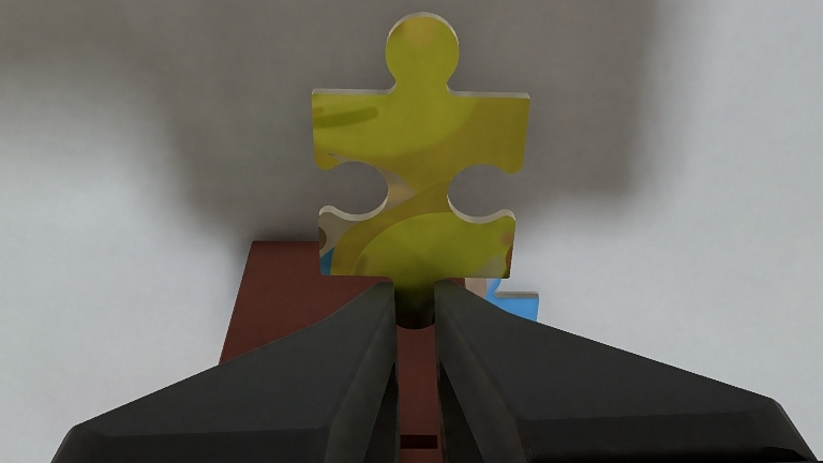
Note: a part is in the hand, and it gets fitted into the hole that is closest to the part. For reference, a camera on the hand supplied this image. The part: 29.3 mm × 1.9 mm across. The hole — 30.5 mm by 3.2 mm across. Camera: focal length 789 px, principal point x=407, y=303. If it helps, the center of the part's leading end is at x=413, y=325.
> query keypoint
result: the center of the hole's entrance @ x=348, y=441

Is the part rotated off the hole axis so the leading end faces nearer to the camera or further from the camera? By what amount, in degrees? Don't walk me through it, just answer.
Nearer, 1.1°
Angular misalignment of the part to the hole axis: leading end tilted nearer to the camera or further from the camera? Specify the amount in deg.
Nearer, 1.1°
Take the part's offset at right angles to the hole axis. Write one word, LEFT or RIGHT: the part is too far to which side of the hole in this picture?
RIGHT
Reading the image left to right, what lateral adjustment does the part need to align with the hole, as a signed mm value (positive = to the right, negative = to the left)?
-11.0 mm
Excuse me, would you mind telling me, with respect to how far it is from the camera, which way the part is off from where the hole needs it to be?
Too far from the camera
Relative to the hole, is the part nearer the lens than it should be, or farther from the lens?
Farther
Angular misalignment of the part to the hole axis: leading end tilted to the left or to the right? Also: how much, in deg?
Left, 0.4°
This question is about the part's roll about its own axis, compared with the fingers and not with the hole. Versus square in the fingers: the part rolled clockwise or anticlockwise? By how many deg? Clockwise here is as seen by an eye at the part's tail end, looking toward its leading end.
Clockwise, 1.4°
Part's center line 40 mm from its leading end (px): x=420, y=89
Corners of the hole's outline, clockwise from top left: x=261, y=433, x=437, y=434, x=438, y=448, x=258, y=447
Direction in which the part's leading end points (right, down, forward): [-0.02, 0.81, 0.59]
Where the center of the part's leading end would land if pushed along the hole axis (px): x=411, y=411
